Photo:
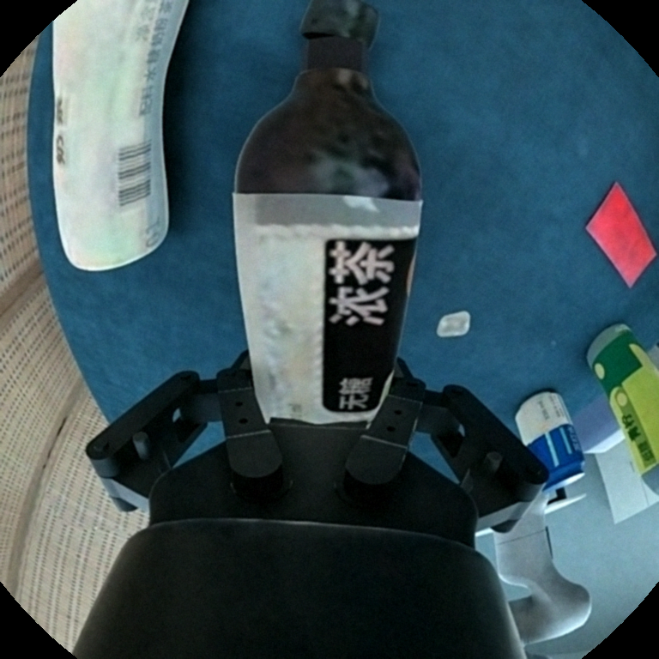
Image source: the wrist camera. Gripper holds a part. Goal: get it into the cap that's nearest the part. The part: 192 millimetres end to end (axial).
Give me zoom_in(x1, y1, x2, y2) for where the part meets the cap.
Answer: zoom_in(160, 0, 530, 370)
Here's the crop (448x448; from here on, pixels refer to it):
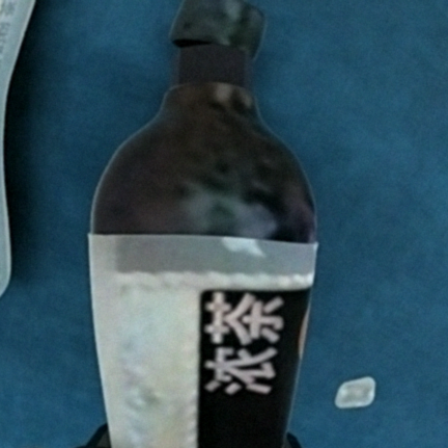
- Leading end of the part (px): (212, 59)
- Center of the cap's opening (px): (211, 50)
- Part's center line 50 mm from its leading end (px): (205, 217)
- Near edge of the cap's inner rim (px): (213, 42)
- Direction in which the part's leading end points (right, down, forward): [0.04, -0.84, -0.53]
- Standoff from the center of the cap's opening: 6 mm
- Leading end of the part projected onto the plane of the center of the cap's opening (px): (218, 42)

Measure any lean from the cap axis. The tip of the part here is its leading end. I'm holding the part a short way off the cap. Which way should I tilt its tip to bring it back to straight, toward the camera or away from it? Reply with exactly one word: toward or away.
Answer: toward

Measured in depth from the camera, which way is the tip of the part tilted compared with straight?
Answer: Away from the camera

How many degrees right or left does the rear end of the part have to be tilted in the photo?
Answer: 12.6° left.

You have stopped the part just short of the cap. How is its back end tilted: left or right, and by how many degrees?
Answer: Right, 12.6°

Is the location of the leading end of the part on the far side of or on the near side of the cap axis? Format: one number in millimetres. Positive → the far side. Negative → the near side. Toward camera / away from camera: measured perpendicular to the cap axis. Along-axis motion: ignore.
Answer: -14
